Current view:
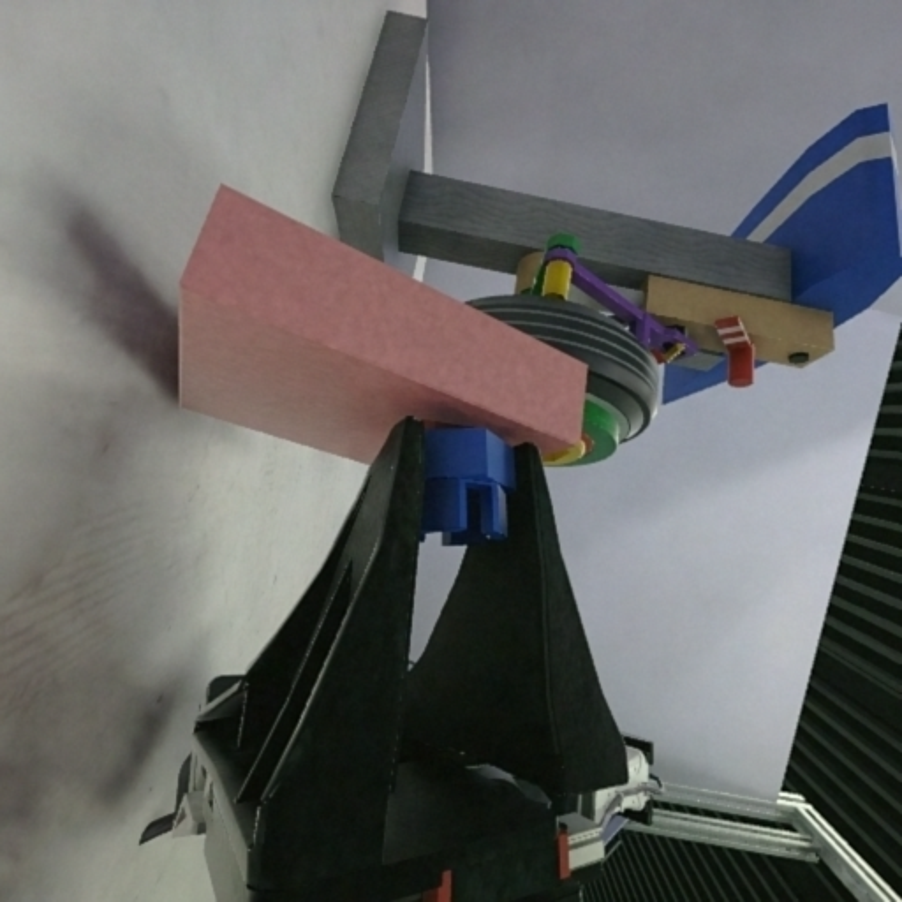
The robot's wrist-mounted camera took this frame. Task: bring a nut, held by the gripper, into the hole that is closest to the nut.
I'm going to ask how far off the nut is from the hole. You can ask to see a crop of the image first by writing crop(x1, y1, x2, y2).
crop(340, 330, 630, 620)
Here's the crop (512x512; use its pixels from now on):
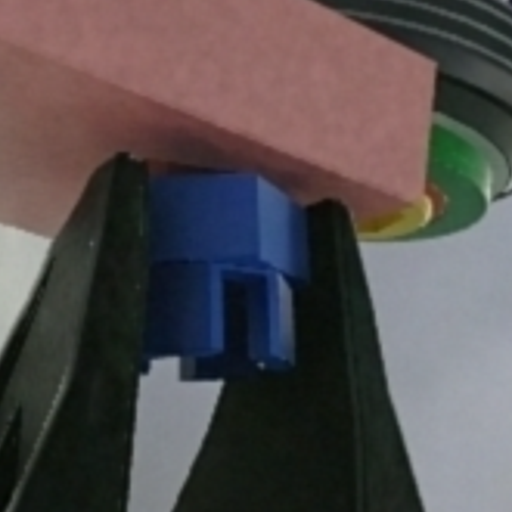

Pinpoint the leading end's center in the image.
(196, 209)

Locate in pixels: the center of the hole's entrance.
(203, 200)

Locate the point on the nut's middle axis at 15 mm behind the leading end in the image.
(197, 306)

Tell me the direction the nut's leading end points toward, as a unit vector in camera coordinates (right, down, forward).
[-0.01, -0.94, 0.33]

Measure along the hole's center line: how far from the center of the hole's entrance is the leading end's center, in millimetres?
6.3 mm

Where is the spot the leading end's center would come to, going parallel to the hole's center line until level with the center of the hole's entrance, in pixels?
(203, 171)

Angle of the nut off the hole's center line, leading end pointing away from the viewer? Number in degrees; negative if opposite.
1.7

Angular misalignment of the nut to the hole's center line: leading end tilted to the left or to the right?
left

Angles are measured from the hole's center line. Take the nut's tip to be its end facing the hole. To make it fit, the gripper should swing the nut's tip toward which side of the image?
Right

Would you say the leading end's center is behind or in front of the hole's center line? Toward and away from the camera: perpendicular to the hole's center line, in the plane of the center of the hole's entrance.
in front

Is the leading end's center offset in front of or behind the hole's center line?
in front

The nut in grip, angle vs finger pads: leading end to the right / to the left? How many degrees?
0.4° left
